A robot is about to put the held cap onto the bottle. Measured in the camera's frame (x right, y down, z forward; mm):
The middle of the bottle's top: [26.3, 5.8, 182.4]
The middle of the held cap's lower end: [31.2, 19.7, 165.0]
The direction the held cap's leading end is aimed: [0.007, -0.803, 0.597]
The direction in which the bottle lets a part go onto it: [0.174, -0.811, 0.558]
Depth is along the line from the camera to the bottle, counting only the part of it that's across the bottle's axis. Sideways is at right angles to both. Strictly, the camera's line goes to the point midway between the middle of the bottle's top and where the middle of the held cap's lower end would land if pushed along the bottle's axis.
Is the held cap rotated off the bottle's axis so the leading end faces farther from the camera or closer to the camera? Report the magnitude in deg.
farther, 1.3 deg
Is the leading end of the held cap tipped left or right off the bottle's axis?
left
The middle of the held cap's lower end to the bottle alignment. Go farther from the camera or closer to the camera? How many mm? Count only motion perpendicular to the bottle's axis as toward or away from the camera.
farther, 5.8 mm
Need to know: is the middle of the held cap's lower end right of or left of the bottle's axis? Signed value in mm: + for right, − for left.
+9.0
